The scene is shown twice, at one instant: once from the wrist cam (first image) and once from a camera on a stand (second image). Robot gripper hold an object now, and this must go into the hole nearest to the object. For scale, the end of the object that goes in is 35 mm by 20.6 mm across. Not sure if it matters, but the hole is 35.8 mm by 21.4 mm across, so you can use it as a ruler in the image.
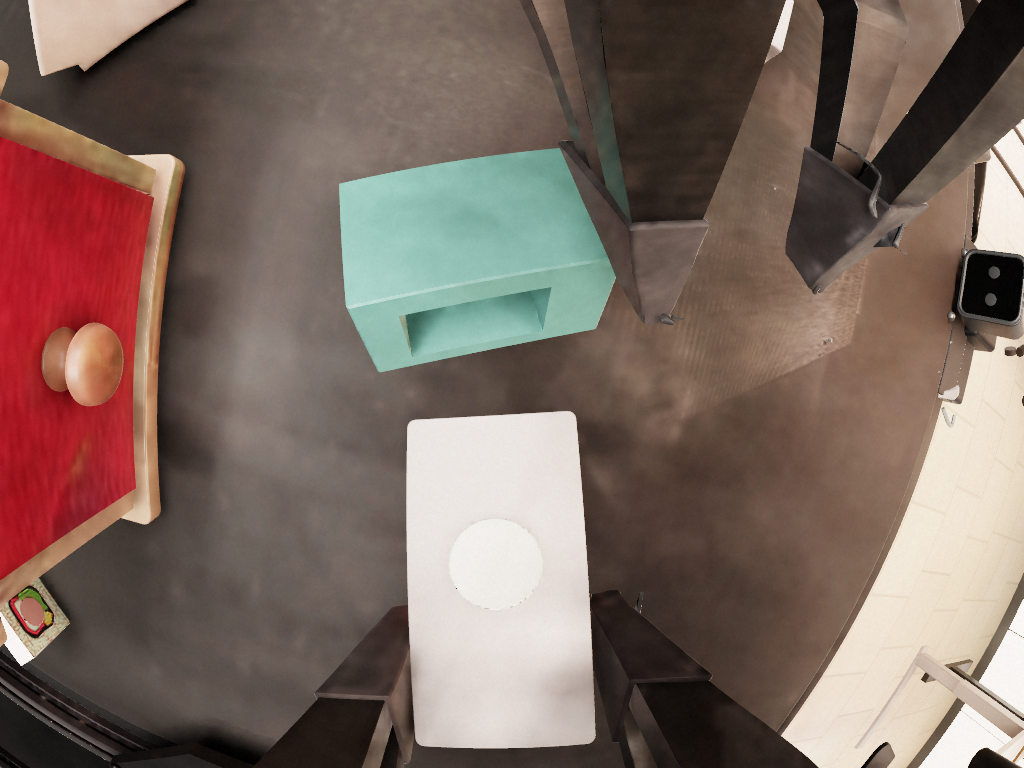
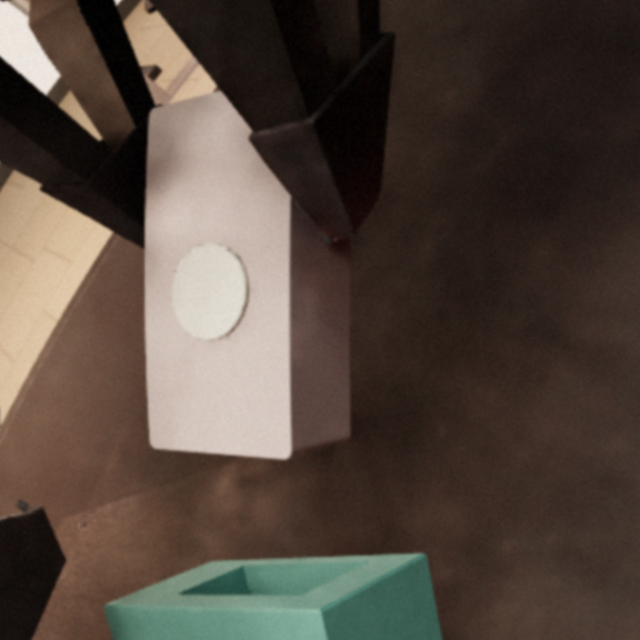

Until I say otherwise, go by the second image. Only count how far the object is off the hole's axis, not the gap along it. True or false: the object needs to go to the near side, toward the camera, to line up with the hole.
False
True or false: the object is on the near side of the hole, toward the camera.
True
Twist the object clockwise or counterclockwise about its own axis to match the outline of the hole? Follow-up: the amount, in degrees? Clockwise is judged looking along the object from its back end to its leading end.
clockwise, 6°
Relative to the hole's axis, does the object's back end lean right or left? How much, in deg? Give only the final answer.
right, 9°
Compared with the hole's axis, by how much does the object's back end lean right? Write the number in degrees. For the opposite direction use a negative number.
9
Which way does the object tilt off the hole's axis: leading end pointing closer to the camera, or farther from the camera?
farther
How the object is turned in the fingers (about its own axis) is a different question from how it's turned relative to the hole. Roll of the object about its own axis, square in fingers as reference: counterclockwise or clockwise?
counterclockwise
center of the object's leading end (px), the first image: (494, 428)
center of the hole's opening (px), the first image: (477, 323)
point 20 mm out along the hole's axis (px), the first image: (495, 397)
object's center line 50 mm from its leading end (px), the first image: (503, 654)
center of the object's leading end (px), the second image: (248, 445)
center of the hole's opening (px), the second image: (269, 578)
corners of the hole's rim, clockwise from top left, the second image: (175, 594), (243, 565), (369, 561), (301, 595)
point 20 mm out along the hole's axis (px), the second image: (248, 482)
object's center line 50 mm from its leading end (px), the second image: (247, 190)
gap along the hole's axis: 27.2 mm
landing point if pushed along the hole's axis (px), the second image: (276, 578)
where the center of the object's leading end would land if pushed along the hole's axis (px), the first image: (469, 325)
